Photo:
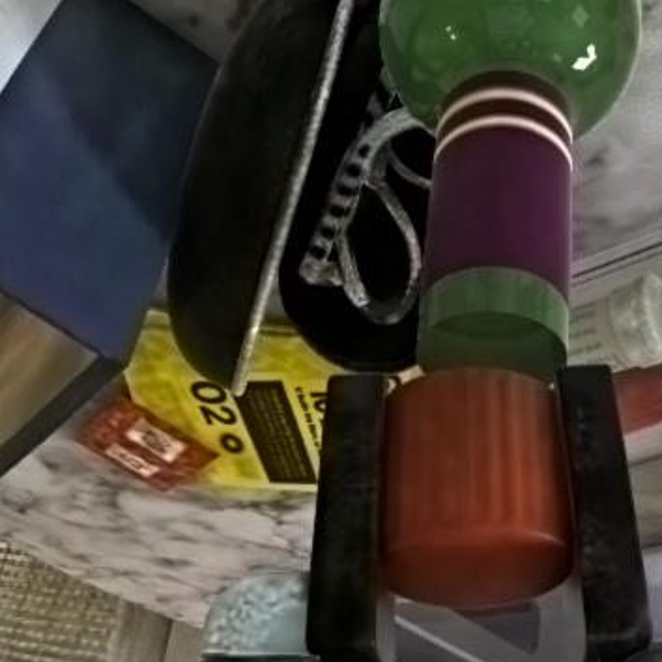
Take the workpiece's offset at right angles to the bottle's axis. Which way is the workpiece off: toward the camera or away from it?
Toward the camera, 1.4 mm.
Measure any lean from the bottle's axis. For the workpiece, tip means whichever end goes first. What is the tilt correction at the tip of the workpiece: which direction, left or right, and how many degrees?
Right, 5°
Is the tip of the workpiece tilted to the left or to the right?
The tip is tilted to the left.
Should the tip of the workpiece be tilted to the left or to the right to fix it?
The tip should be tilted to the right.
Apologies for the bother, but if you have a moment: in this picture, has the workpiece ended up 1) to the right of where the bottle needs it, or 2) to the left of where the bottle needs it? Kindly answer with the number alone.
2
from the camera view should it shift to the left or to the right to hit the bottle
to the right
